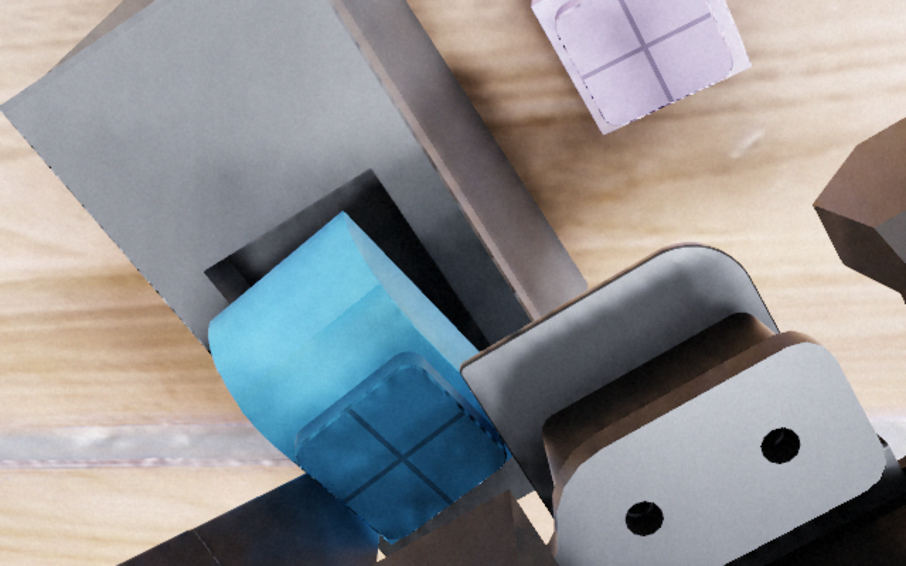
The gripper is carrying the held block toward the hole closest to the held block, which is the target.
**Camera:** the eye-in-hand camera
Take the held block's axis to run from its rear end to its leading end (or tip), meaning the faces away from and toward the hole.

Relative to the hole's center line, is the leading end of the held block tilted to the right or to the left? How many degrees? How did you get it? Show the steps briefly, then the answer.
Leading end at (366, 354)
20 mm back along its center line: (369, 415)
If it were straight, that would be at (368, 414)
The difference has a component of 1.1 px to the right
At about 6.17 px/mm, that's 1.1 / 6.17 = 0.2 mm
Its rear end leans asin(0.2 / 20) = 1° that way, so its leading end points to the left
Answer: 1° left
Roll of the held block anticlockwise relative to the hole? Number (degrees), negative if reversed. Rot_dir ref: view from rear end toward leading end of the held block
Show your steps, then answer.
Across its leading end, its midline runs from (303, 404) to (432, 302)
Matched to the hole, that would run from (295, 396) to (439, 311)
So it's rolled about 8° anticlockwise
Answer: 8
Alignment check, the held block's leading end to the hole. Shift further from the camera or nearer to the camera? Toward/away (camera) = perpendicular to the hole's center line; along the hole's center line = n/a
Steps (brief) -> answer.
Leading end at (366, 354), hole at (366, 328)
Gap along the axis ≈ 4.6 mm
Pushed straight in, it lands at (366, 342)
Its miss has a component of 14.1 px further from the camera
Scale that way ≈ 4.7 px/mm
Offset = 14.1 / 4.7 = 3.0 mm
Answer: Nearer
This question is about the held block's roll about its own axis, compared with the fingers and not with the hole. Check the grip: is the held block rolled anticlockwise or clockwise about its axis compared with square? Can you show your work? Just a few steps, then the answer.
Across its leading end, its midline runs from (303, 404) to (432, 302)
Square in the fingers, that would run from (295, 396) to (439, 311)
So it's rolled about 8° anticlockwise
Answer: Anticlockwise
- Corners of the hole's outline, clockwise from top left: (202, 271), (370, 167), (514, 380), (362, 465)
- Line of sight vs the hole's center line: 28°
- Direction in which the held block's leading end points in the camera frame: [-0.12, -0.42, 0.90]
